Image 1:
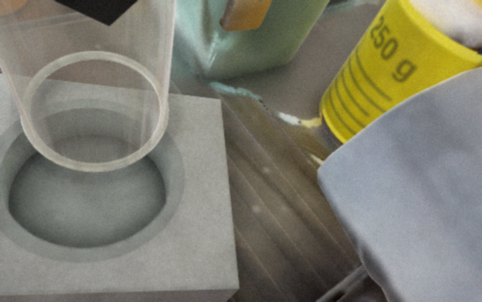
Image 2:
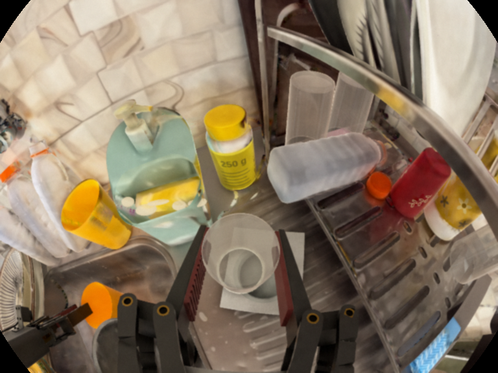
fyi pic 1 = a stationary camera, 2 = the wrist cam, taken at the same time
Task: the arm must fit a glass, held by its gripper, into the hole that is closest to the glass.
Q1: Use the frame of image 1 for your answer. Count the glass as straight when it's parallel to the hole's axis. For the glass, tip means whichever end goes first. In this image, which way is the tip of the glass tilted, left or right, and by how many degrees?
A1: Right, 4 degrees
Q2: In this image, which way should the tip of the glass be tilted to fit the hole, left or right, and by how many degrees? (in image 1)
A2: Left, 4 degrees
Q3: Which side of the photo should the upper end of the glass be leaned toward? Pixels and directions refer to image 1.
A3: The right.
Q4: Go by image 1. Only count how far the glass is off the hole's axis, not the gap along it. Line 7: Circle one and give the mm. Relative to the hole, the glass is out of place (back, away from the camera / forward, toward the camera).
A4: Back, away from the camera, 28.2 mm
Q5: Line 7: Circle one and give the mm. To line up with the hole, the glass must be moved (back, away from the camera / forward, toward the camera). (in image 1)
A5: Forward, toward the camera, 28.2 mm
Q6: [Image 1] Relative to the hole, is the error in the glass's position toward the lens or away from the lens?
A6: Away from the lens
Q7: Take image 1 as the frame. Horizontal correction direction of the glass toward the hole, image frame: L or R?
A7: L
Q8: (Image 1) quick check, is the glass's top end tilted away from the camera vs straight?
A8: no
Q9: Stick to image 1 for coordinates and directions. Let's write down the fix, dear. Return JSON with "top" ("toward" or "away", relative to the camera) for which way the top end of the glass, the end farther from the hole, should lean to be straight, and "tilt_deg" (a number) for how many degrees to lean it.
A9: {"top": "away", "tilt_deg": 8}
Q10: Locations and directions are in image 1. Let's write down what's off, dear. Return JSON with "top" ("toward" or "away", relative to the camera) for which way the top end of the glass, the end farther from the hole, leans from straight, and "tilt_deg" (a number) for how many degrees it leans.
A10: {"top": "toward", "tilt_deg": 8}
